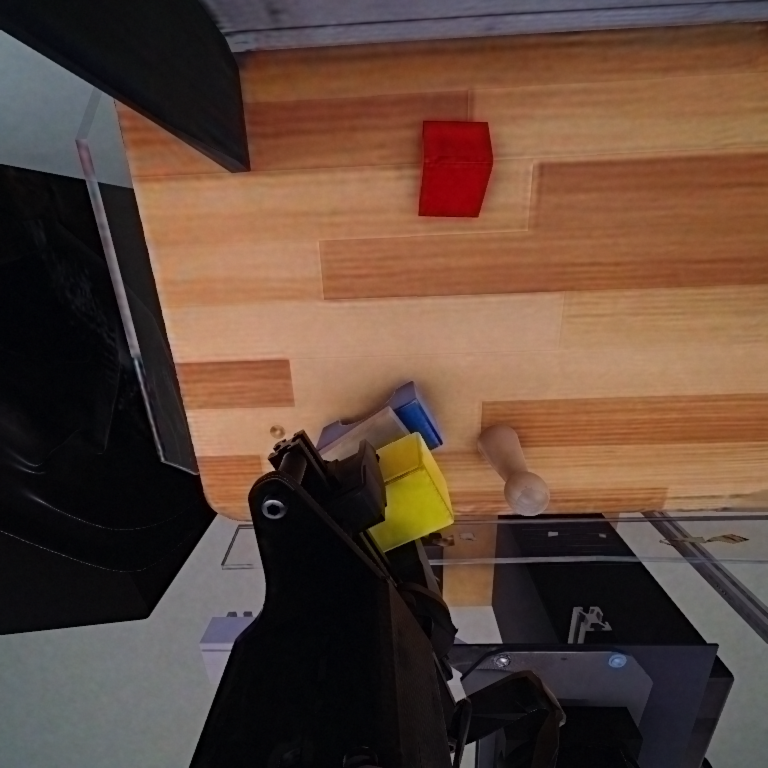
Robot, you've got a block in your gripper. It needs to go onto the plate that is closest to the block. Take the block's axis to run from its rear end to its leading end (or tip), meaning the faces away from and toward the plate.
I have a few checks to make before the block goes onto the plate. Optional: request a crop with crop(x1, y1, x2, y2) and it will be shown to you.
crop(230, 300, 500, 570)
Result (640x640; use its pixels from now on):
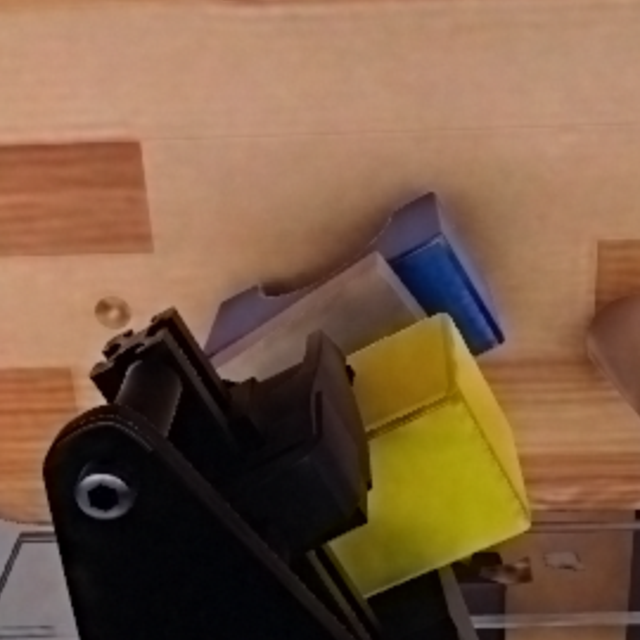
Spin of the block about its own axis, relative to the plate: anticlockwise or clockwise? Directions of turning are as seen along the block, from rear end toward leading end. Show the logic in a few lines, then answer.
Across its leading end, its midline runs from (197, 498) to (480, 369)
Matched to the plate, that would run from (210, 513) to (468, 351)
So it's rolled about 8° clockwise
So: clockwise
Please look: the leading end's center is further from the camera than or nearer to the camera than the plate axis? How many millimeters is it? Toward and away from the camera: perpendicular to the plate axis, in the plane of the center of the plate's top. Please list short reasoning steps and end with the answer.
Leading end at (335, 435), plate at (349, 400)
Gap along the axis ≈ 18.1 mm
Pushed straight on, it lands at (339, 385)
Its miss has a component of 14.6 px nearer to the camera
Scale that way ≈ 4.19 px/mm
Offset = 14.6 / 4.19 = 3.5 mm
So: 3.5 mm nearer
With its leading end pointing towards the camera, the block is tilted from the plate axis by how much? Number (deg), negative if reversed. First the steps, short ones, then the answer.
If it were straight, the block would be seen about 34° from end-on
It's seen about 33° from end-on
Its rear end leans 34 - 33 = 1° nearer to the camera, so its leading end points further from the camera
So: -1
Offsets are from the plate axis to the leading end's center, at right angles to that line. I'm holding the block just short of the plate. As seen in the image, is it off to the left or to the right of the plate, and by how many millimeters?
To the left, 2.2 mm
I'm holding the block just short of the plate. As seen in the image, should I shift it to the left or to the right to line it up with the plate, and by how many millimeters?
To the right, 2.2 mm
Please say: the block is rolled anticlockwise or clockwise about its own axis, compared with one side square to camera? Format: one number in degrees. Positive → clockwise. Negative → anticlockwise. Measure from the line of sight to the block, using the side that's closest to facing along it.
-33
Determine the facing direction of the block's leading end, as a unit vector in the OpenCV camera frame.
[0.02, -0.30, 0.95]
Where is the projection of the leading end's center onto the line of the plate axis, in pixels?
(345, 452)
